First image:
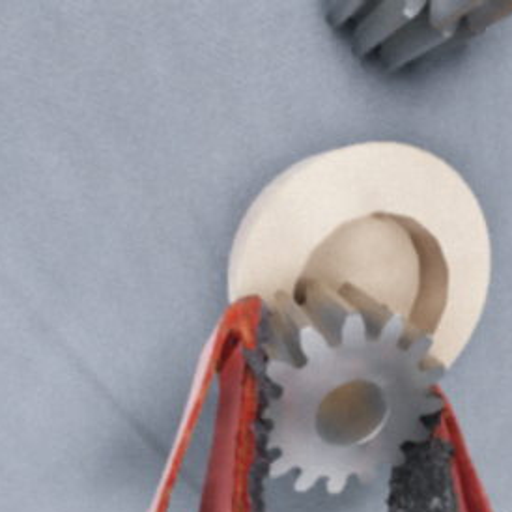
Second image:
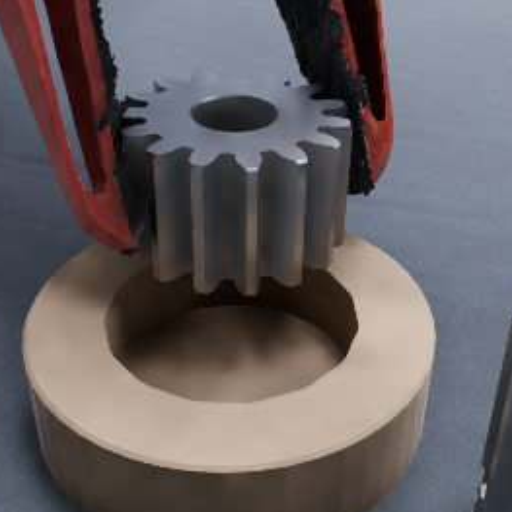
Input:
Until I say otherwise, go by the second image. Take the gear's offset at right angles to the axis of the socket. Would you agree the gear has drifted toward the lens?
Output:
No

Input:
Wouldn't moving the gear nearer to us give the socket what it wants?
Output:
Yes
